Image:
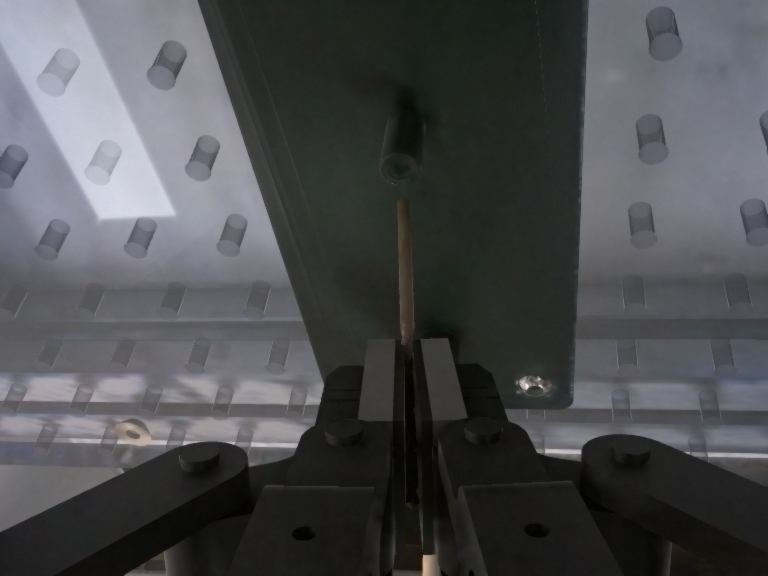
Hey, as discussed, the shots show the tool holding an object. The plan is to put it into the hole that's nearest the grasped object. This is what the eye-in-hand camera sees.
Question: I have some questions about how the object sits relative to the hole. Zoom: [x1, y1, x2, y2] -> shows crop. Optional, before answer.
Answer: [270, 120, 520, 370]
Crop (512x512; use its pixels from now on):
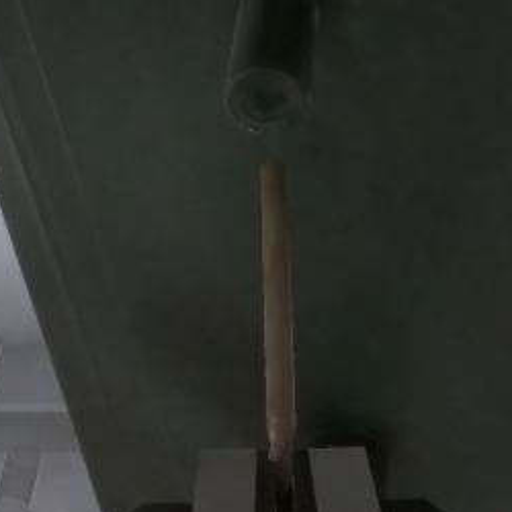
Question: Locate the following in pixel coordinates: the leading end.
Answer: (273, 167)
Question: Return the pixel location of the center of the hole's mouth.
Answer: (265, 103)
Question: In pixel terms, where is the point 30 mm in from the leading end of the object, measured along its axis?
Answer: (281, 451)
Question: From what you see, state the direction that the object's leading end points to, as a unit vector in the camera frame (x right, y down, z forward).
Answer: [-0.01, -0.87, 0.48]
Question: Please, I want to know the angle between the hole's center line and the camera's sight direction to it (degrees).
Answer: 40.6°
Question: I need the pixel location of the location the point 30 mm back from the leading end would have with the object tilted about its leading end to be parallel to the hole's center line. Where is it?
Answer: (239, 407)
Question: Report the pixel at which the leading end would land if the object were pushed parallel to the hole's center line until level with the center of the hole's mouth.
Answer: (275, 155)
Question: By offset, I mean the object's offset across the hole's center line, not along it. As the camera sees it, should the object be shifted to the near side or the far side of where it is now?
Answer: the near side
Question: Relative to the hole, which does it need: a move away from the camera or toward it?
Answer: toward
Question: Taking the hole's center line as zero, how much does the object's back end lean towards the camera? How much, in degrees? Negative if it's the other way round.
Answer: -12.1
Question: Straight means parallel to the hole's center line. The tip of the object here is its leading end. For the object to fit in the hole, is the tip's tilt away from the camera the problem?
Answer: No
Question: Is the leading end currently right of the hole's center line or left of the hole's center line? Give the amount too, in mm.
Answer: right, 2 mm
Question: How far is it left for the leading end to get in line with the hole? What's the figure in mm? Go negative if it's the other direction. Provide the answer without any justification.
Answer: 2
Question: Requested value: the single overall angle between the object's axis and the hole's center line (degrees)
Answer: 14.6°
